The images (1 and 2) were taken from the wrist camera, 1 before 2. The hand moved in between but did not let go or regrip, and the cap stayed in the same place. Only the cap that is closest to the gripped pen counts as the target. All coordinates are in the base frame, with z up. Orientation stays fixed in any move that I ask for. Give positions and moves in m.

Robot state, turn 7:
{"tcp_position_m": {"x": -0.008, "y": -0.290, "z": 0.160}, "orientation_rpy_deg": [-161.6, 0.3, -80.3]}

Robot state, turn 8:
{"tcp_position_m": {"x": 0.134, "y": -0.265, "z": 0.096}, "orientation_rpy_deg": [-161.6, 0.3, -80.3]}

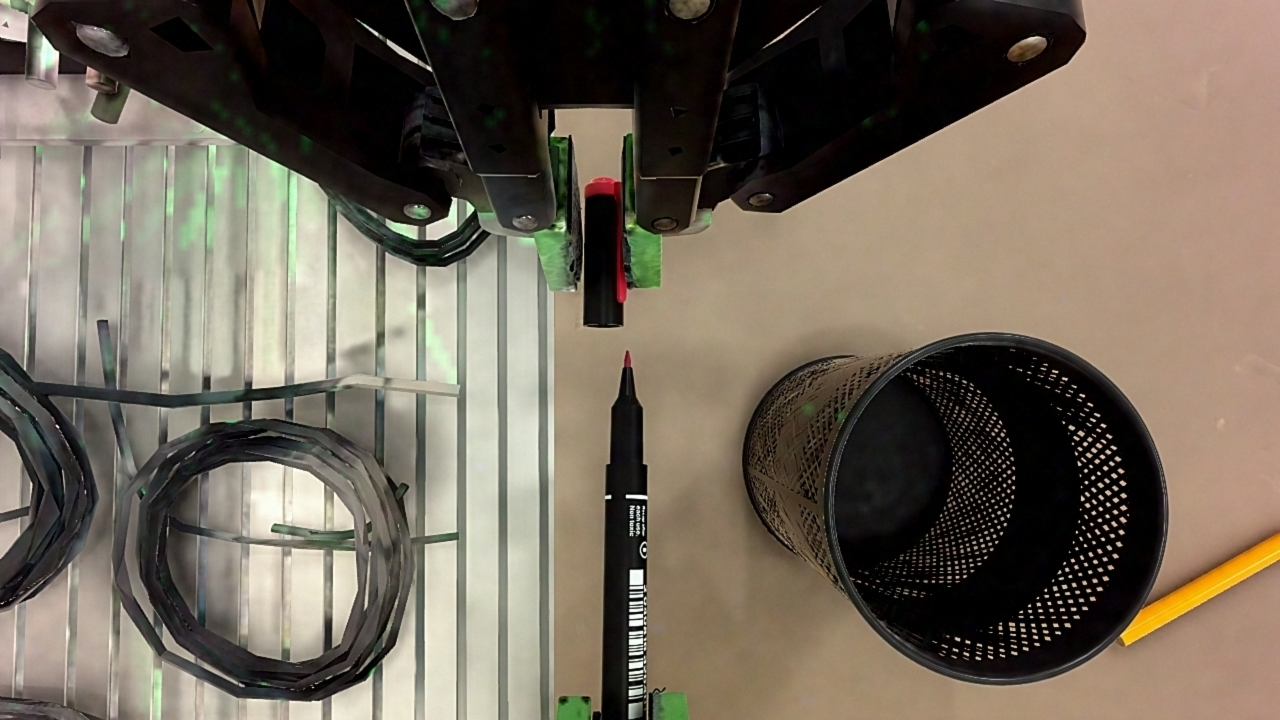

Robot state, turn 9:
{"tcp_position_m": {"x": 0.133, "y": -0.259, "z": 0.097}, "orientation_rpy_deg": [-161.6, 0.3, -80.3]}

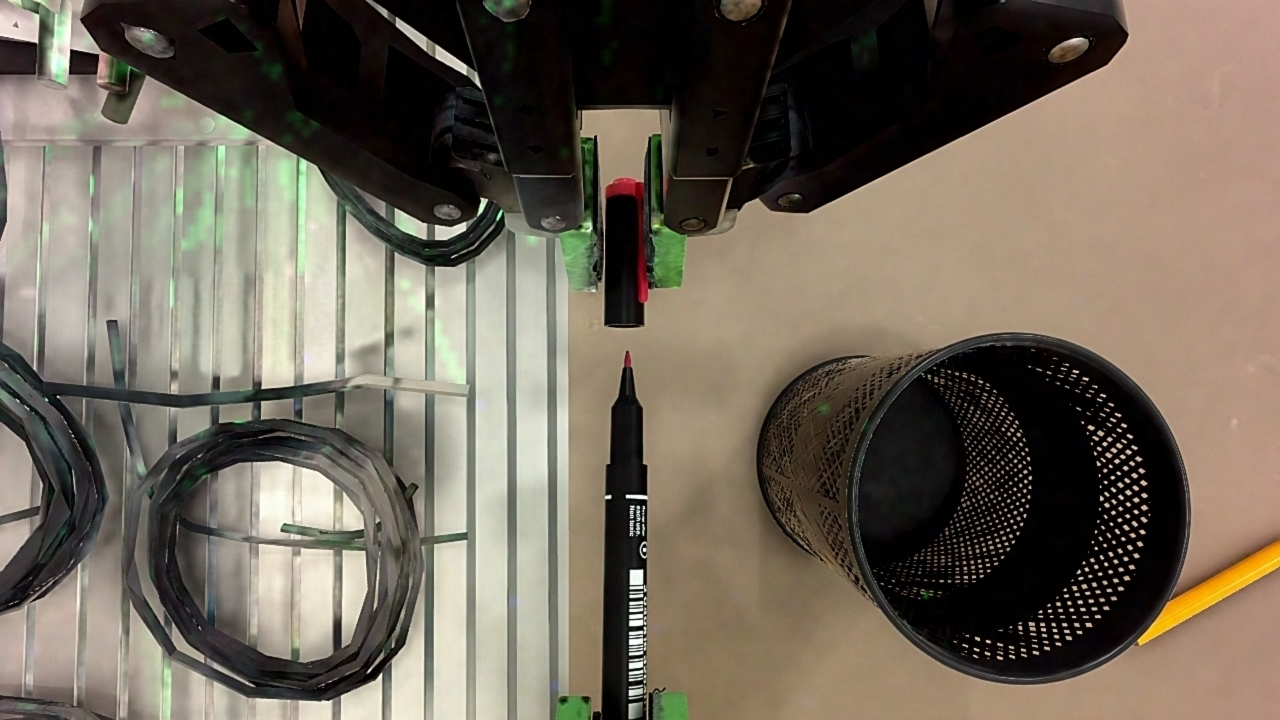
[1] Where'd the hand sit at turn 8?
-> {"x": 0.134, "y": -0.265, "z": 0.096}

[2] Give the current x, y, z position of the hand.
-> {"x": 0.133, "y": -0.259, "z": 0.097}
